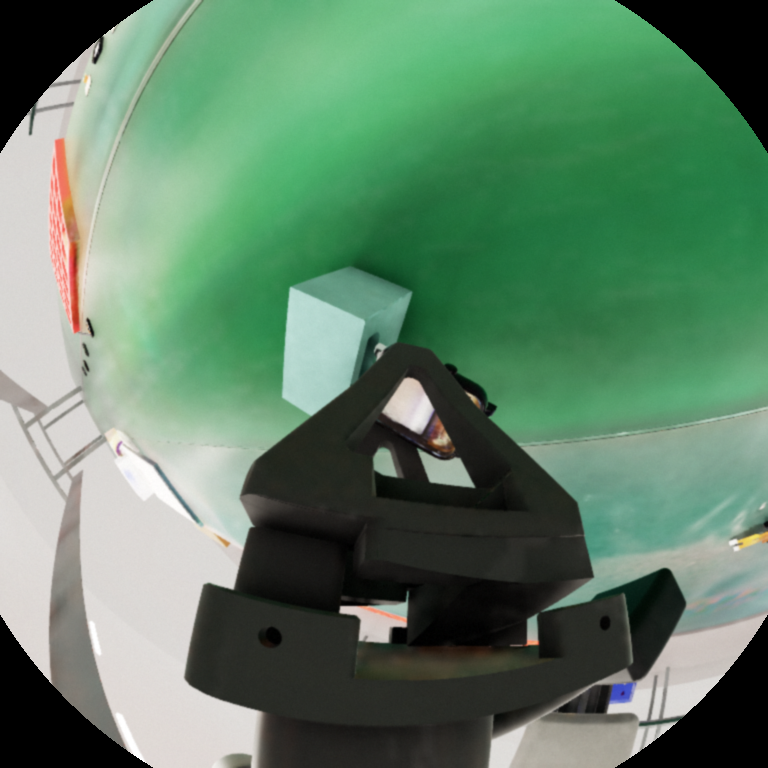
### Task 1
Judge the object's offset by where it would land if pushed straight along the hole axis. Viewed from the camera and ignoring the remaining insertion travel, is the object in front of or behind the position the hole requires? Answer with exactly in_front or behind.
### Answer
in_front
